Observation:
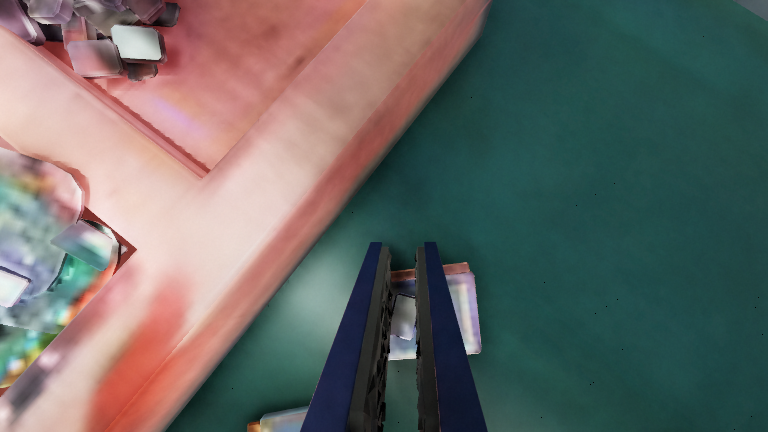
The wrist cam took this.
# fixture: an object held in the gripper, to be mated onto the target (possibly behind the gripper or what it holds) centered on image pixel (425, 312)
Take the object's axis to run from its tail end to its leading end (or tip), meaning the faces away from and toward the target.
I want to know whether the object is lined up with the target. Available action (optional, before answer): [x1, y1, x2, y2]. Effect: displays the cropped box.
[280, 140, 560, 420]
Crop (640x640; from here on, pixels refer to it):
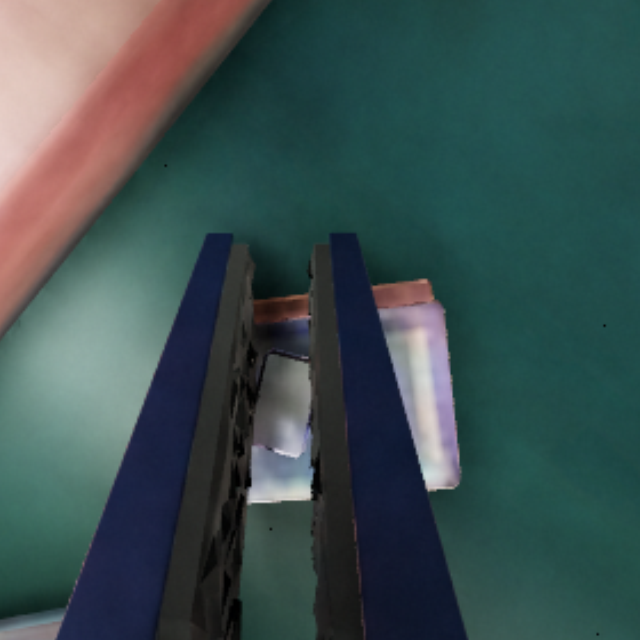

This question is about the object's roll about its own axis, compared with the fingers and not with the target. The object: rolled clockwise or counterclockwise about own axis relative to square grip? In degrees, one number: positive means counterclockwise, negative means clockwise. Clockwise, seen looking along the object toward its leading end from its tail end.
-14

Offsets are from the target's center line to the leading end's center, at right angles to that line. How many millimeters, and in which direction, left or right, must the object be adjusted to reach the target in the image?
7.8 mm, right

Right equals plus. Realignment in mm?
7.8 mm

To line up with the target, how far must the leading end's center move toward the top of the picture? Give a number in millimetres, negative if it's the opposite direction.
0.4

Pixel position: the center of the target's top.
x=332, y=393

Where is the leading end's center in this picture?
x=284, y=400

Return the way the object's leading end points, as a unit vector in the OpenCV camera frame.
[0.10, 0.17, 0.98]

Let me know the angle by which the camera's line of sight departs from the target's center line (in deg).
13

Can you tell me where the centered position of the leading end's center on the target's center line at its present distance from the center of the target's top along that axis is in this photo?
x=336, y=397

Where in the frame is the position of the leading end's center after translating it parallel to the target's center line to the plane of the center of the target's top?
x=282, y=396
